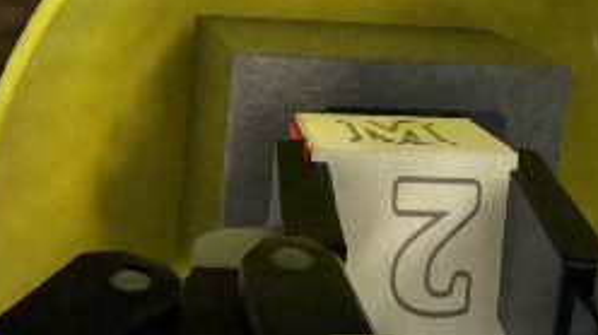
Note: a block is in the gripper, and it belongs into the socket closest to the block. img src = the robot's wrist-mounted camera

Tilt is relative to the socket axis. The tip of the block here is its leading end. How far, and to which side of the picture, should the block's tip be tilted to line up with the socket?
11° to the left
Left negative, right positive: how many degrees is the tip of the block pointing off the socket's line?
11°
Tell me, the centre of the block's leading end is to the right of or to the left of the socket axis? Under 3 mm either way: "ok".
Left
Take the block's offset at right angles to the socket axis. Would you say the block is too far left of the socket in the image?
Yes
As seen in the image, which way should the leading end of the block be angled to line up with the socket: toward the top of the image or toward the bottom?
top
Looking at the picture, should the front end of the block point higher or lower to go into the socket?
higher
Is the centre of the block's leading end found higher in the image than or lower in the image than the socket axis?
Higher
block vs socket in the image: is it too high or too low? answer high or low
high
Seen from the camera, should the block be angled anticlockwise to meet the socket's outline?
No
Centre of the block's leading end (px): (376, 199)
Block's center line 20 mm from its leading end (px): (397, 228)
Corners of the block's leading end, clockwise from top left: (289, 112), (472, 118), (462, 285), (282, 280)
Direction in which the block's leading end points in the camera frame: [0.00, -0.10, 0.99]
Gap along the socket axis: 13 mm
